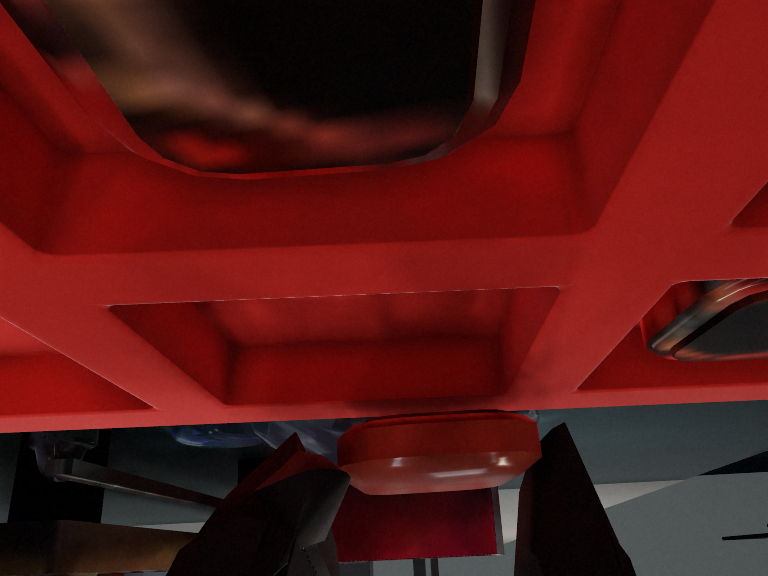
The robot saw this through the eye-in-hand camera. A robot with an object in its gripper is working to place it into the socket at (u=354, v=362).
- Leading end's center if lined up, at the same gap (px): (355, 402)
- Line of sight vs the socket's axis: 74°
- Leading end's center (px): (432, 428)
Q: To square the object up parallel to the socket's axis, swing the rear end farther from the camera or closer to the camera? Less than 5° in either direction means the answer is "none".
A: none
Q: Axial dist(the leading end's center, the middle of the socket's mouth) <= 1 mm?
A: No
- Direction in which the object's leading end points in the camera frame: [-0.06, -0.93, 0.36]
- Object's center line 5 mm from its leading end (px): (434, 457)
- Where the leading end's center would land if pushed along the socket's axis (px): (429, 395)
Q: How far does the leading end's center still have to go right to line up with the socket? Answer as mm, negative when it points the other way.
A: -12
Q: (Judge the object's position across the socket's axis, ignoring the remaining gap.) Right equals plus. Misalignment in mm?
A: 12 mm
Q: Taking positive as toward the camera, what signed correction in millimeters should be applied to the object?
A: +23 mm
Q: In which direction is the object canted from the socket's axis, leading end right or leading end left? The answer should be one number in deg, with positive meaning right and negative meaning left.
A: -1
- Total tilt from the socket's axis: 2°
